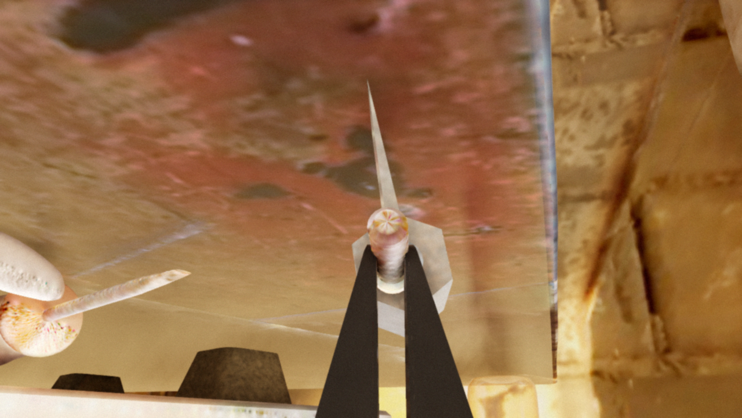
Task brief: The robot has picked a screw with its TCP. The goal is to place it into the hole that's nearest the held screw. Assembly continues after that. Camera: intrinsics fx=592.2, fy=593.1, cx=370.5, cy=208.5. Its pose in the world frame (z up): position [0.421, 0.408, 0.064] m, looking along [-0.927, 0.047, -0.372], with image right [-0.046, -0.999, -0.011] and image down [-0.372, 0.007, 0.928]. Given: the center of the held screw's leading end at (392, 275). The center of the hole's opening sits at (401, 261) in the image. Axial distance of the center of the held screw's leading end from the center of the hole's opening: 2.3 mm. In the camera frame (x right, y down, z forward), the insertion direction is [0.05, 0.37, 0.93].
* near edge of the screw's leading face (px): (393, 295)
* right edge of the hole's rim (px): (423, 260)
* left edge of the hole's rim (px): (379, 261)
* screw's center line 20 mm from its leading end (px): (388, 231)
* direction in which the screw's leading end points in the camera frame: [0.06, 0.38, 0.92]
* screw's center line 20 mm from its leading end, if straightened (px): (390, 233)
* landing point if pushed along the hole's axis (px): (392, 279)
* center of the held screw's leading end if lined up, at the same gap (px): (401, 257)
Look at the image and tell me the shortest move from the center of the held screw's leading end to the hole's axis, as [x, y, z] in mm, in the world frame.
[0.0, -1.4, -3.1]
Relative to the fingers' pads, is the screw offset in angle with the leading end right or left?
right
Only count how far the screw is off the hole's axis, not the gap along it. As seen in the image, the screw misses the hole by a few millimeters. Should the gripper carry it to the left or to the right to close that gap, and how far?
To the right, 1.5 mm
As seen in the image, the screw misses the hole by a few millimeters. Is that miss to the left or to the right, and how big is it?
To the left, 1.5 mm
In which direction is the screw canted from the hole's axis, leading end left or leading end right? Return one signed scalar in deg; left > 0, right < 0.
-0.9
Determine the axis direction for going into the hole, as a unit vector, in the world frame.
[-1.00, 0.00, 0.00]
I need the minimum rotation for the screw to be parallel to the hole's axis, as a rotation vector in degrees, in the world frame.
[0, -1, -1]
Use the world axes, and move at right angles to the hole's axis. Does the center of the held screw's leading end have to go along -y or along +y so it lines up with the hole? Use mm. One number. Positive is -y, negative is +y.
1.4
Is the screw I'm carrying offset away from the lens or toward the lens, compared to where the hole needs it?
It's offset toward the lens.
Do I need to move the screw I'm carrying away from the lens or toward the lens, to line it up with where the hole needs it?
I need to move it away from the lens.
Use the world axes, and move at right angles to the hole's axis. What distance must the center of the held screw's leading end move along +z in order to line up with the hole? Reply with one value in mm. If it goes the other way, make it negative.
-3.1
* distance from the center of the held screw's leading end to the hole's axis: 3.4 mm
